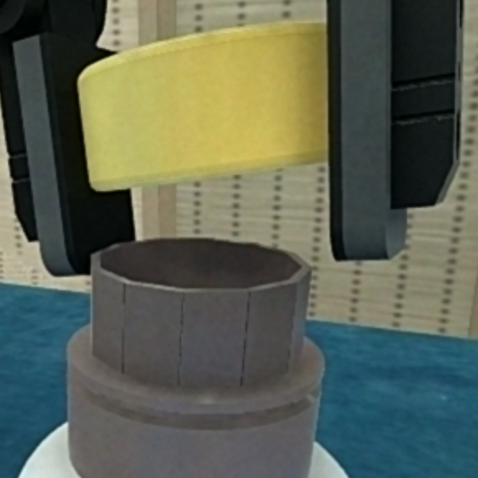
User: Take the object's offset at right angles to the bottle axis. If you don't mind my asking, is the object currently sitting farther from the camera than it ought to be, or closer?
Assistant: farther
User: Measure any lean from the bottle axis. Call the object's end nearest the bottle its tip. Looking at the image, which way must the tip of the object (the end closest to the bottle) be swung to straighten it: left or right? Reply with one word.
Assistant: left
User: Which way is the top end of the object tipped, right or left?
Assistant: It's tipped left.
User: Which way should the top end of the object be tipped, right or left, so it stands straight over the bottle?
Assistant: It should be tipped right.
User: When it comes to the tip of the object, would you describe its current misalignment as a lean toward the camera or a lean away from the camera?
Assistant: Toward
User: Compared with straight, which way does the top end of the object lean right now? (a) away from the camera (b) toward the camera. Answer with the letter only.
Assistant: a
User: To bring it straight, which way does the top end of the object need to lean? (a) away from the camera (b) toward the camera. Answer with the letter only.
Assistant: b
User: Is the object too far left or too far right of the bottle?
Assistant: right
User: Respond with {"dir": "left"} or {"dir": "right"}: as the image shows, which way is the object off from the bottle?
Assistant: {"dir": "right"}
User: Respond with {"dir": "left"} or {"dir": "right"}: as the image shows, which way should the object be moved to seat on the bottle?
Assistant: {"dir": "left"}
